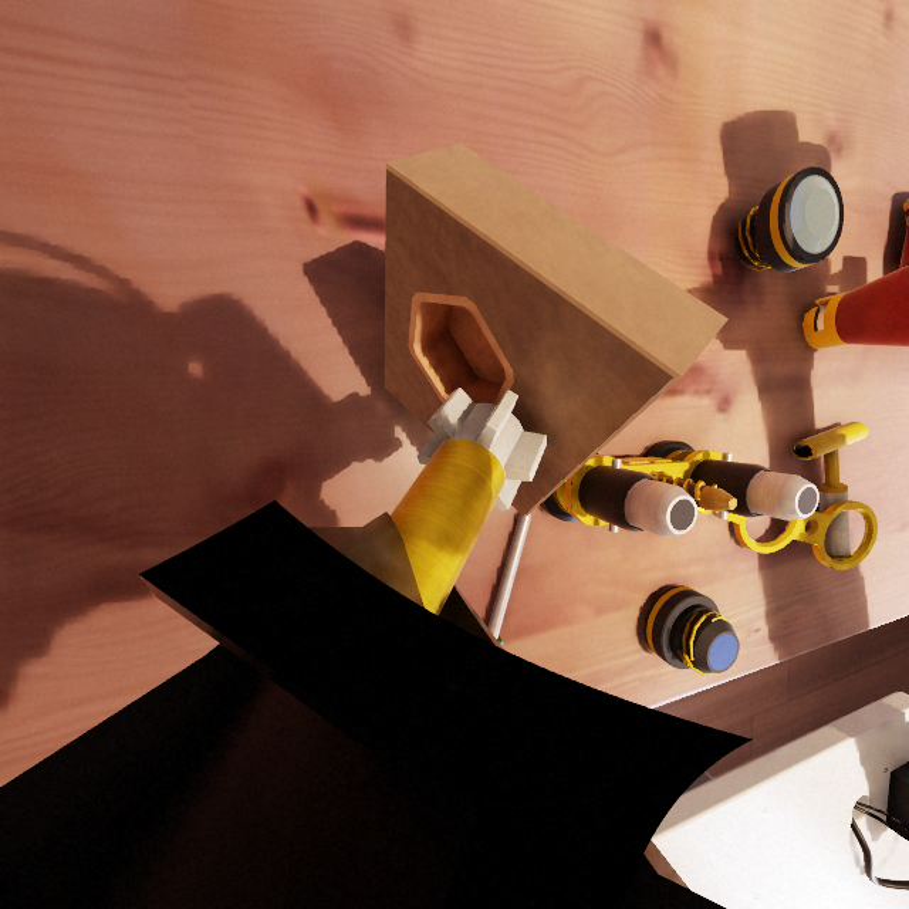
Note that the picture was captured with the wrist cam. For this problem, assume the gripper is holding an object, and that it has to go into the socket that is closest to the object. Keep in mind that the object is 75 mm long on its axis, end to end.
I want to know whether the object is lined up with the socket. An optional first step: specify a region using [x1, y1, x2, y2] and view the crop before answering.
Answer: [340, 80, 850, 590]
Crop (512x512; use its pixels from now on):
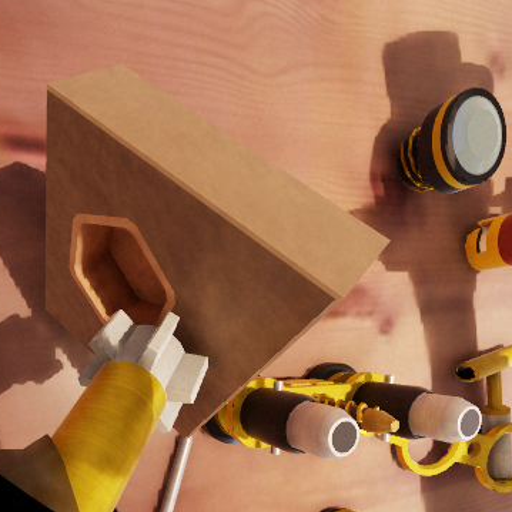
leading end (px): [152, 353]
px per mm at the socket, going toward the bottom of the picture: 3.2

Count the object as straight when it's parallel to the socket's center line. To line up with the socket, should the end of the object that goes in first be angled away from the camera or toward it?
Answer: toward

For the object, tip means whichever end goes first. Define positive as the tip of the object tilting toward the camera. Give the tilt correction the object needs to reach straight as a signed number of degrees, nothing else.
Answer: 17
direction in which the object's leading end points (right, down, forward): [0.42, -0.62, 0.66]
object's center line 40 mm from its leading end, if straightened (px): [53, 439]
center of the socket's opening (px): [116, 282]

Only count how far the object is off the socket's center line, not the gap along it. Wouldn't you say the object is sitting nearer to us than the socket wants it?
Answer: Yes
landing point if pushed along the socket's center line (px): [168, 340]
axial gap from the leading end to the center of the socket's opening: 7.6 mm

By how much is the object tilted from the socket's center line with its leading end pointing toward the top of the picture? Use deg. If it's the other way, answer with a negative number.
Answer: 10

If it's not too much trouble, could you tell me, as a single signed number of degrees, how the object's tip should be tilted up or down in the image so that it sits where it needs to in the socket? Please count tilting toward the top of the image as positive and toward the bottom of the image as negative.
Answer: -10°
